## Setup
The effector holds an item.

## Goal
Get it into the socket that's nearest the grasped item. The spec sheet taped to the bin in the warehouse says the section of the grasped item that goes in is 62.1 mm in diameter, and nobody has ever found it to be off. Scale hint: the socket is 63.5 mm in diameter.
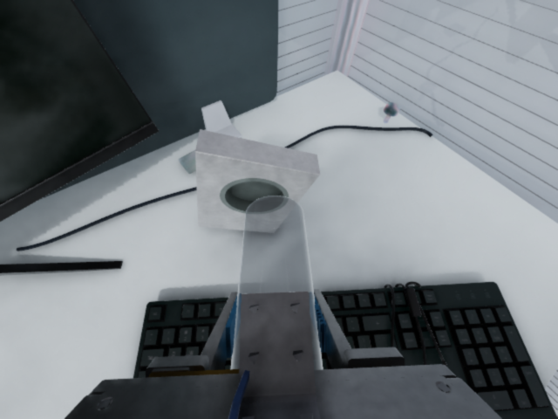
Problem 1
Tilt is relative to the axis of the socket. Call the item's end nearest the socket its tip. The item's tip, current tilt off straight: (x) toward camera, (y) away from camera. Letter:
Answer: y
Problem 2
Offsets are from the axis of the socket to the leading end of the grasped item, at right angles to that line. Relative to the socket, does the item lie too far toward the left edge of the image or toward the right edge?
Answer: It lies too far toward the right edge.
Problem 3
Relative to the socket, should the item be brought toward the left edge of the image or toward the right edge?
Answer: It should be brought toward the left edge.
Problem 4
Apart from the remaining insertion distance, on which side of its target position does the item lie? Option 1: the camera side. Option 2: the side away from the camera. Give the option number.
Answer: 2
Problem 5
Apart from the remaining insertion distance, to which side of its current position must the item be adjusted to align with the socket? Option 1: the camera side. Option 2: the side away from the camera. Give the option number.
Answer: 1
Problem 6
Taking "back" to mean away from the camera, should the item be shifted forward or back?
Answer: forward
